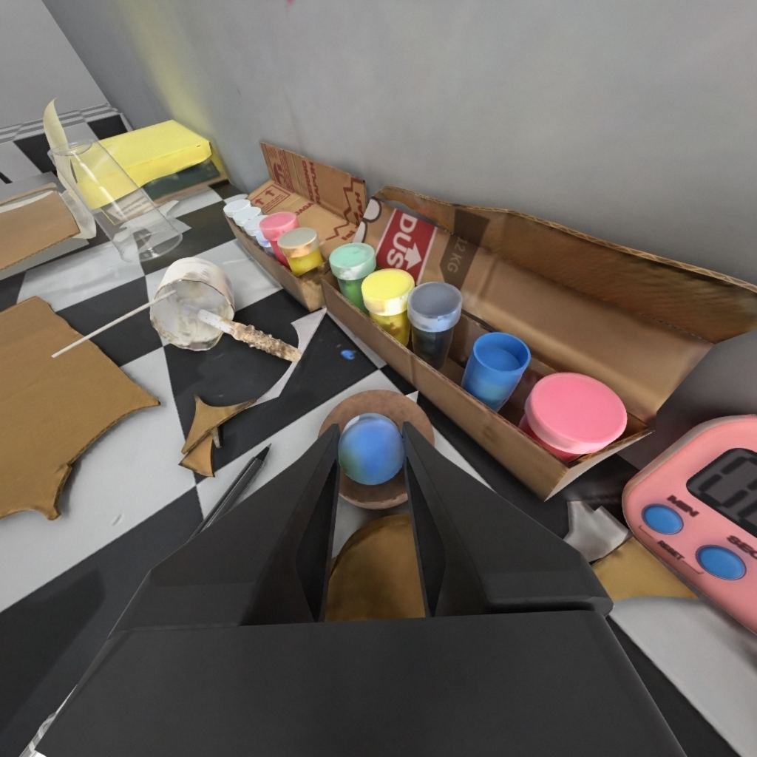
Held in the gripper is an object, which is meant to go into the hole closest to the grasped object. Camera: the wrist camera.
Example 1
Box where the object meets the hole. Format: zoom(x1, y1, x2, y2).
zoom(270, 350, 440, 520)
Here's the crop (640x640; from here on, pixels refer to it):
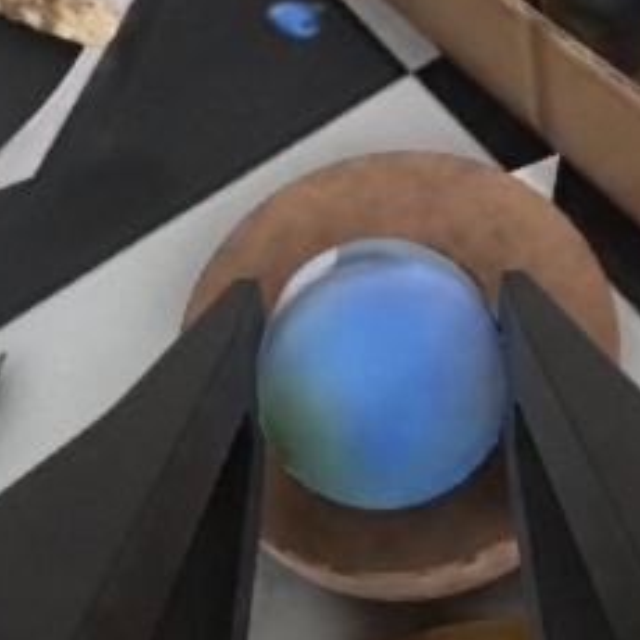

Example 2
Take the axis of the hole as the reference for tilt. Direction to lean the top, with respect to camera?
Away from the camera.

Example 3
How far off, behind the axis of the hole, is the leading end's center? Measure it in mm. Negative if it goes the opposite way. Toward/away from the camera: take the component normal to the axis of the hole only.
-7.8

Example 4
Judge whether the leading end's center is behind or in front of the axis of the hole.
In front
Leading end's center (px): (380, 353)
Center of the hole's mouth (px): (393, 335)
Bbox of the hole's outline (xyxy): [289, 241, 499, 442]
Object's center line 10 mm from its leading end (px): (383, 380)
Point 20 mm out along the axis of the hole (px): (373, 271)
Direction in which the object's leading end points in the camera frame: [-0.06, -0.05, 1.00]
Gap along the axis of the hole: 14.0 mm
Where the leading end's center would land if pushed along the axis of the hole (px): (394, 393)
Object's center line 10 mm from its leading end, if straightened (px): (368, 320)
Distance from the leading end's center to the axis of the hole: 8.1 mm
